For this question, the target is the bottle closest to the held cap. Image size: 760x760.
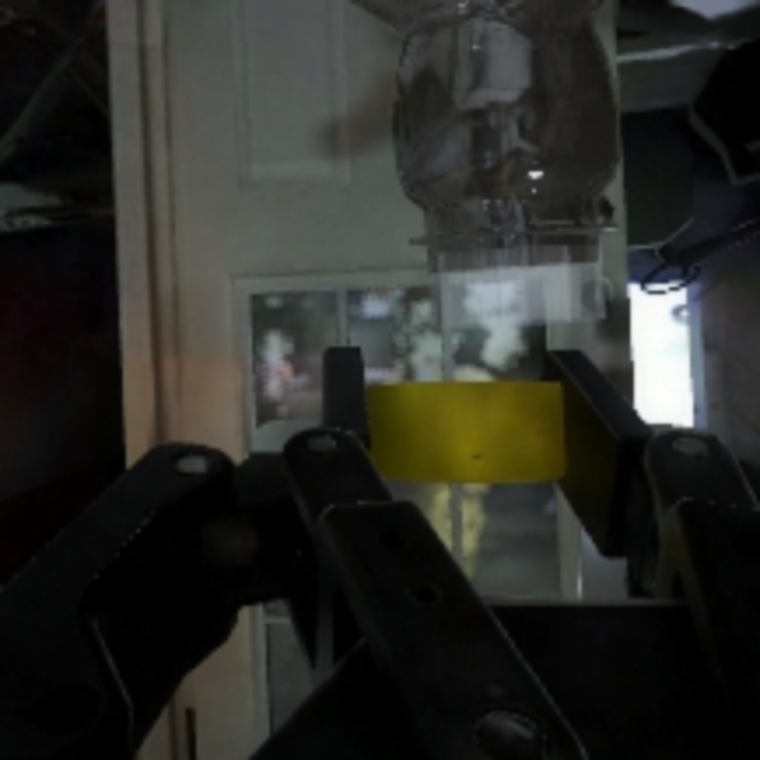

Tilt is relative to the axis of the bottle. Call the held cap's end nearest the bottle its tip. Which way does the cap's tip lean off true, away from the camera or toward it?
Away

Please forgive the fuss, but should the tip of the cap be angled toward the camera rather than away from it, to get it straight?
Yes

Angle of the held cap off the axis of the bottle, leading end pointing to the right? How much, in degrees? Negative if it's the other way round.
1

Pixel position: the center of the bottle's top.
(515, 324)

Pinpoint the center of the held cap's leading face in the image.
(461, 384)

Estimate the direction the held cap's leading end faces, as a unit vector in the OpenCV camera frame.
[0.00, -0.99, 0.16]

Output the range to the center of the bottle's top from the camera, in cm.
15.5 cm

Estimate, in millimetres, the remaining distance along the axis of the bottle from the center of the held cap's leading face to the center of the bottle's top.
10.7 mm

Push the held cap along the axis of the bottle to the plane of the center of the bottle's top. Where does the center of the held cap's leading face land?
(458, 325)

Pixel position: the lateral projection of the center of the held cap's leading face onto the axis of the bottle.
(519, 385)
